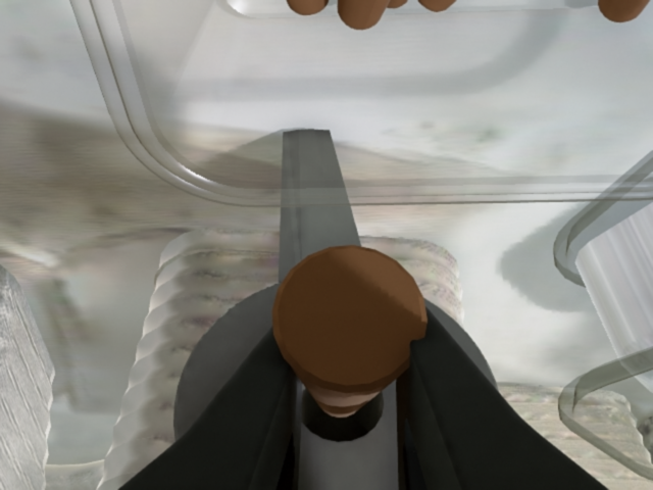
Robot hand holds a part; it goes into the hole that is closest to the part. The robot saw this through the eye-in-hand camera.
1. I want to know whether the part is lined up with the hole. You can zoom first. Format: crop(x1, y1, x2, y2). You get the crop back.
crop(160, 150, 500, 490)
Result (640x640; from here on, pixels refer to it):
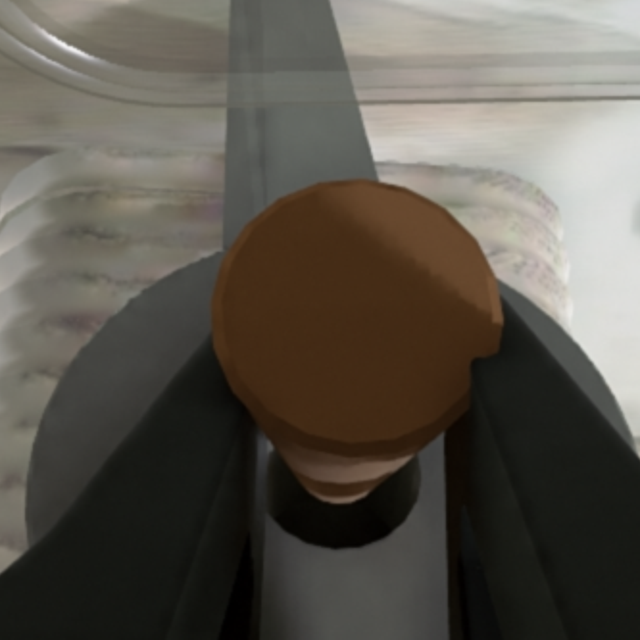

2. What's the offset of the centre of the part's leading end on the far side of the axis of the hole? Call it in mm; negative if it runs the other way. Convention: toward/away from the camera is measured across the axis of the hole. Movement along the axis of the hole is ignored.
0.6

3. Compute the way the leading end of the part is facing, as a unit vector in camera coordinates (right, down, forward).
[-0.01, 0.41, 0.91]

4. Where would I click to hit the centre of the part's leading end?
(338, 460)

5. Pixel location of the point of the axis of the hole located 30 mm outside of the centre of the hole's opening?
(357, 256)

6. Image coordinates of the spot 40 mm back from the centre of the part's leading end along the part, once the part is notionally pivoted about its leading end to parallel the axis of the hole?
(367, 145)

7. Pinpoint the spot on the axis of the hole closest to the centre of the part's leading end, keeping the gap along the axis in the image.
(338, 467)

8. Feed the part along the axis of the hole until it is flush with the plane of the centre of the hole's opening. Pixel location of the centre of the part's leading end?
(338, 464)

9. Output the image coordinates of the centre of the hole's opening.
(337, 471)

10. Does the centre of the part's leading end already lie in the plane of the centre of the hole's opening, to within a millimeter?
yes

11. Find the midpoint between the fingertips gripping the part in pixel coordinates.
(356, 369)

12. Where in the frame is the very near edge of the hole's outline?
(330, 549)

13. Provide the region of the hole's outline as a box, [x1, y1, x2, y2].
[254, 399, 421, 549]

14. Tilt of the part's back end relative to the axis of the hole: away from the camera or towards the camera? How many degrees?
towards, 17°

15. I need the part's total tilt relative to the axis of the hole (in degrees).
17°
